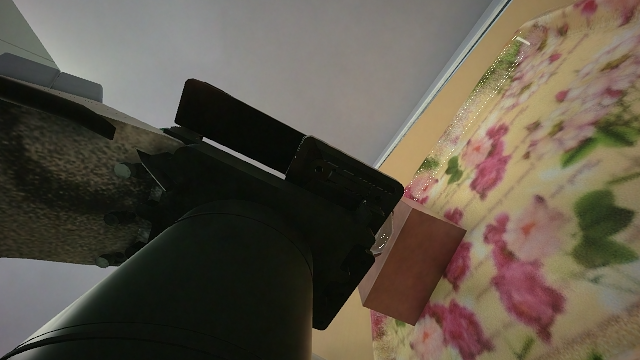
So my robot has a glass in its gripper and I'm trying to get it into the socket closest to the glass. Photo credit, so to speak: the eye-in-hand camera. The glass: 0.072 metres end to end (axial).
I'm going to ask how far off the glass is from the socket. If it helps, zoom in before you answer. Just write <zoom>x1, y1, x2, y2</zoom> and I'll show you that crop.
<zoom>330, 180, 450, 300</zoom>
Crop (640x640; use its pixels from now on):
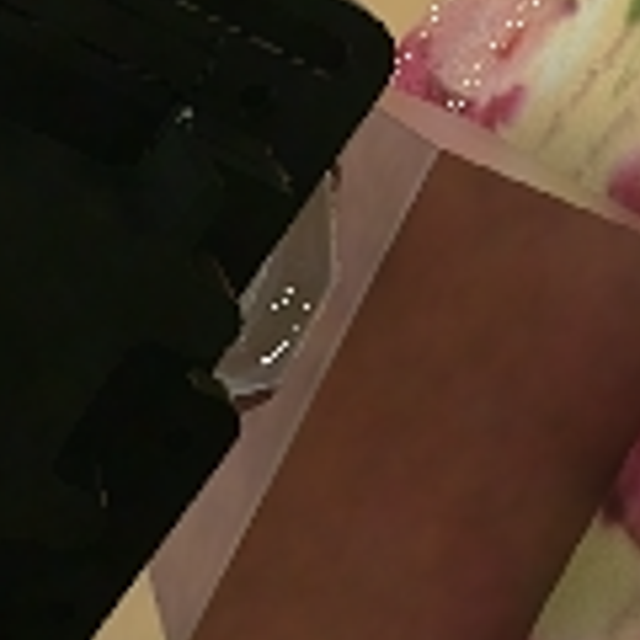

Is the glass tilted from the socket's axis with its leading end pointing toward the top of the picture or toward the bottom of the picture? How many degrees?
up, 1 deg

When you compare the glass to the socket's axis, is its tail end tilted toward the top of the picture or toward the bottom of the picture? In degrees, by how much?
down, 1 deg

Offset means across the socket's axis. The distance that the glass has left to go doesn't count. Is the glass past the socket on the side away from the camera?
No

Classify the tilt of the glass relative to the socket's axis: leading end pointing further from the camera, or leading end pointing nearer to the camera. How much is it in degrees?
further, 16 deg

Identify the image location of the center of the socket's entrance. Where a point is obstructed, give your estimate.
[256, 274]

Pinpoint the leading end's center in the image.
[241, 264]

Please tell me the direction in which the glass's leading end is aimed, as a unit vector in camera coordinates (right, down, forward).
[0.87, 0.38, 0.33]

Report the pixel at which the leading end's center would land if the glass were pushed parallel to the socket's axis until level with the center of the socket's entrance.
[274, 277]
